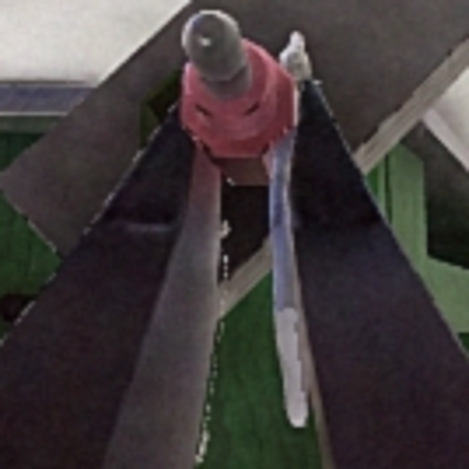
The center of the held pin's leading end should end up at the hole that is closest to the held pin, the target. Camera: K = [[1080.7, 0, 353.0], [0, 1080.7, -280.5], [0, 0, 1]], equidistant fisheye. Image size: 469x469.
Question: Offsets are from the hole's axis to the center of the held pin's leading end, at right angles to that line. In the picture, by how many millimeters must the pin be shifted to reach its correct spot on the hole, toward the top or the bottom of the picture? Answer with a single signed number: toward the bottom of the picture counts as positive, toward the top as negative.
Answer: -3.0 mm
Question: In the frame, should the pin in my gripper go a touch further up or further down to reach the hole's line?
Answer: up
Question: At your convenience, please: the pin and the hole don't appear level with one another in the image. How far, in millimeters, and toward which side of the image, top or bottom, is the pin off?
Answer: Toward the bottom, 3.0 mm
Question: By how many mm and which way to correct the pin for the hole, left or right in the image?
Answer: 7.0 mm left
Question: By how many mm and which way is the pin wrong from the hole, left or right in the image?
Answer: 7.0 mm right
